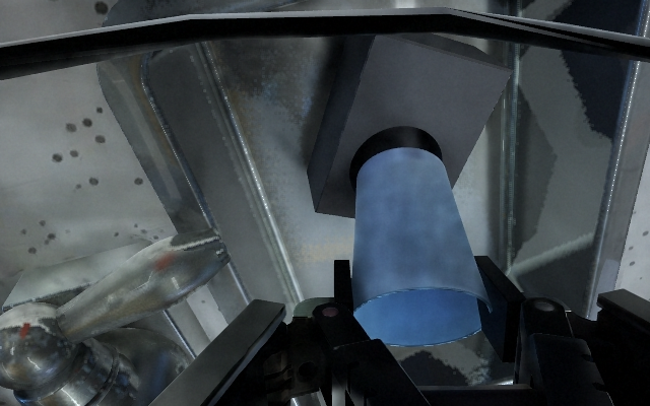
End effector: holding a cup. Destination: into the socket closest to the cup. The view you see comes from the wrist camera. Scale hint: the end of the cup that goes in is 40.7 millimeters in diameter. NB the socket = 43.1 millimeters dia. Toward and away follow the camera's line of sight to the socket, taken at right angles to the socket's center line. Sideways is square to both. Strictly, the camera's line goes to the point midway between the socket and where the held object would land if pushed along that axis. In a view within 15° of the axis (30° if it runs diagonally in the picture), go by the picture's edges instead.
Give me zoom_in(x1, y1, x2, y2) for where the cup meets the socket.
zoom_in(230, 50, 550, 370)
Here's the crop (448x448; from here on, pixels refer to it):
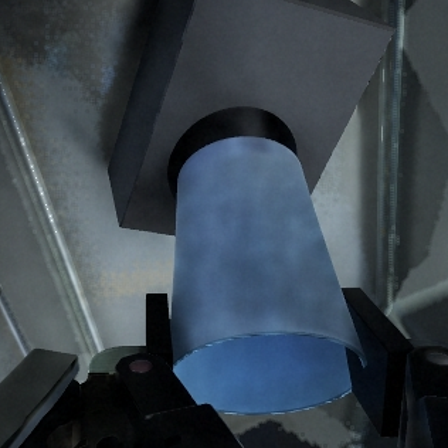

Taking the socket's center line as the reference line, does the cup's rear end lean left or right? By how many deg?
left, 16 degrees

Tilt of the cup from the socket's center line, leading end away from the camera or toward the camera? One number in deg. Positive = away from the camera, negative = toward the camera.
-11

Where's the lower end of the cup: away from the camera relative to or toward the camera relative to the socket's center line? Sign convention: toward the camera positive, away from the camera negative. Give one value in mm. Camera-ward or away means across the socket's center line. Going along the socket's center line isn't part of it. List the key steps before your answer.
Leading end at [238, 178], socket at [232, 167]
Gap along the axis ≈ 7.0 mm
Pushed straight in, it lands at [232, 167]
Its miss has a component of 0.1 px away from the camera
Scale that way ≈ 2.55 px/mm
Offset = 0.1 / 2.55 = 0.0 mm
Answer: 0.0
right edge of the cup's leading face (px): [299, 159]
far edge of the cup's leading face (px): [260, 212]
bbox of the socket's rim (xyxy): [167, 106, 296, 221]
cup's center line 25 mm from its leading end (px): [247, 242]
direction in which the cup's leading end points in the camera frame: [0.01, -0.78, 0.63]
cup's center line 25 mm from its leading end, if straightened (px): [263, 223]
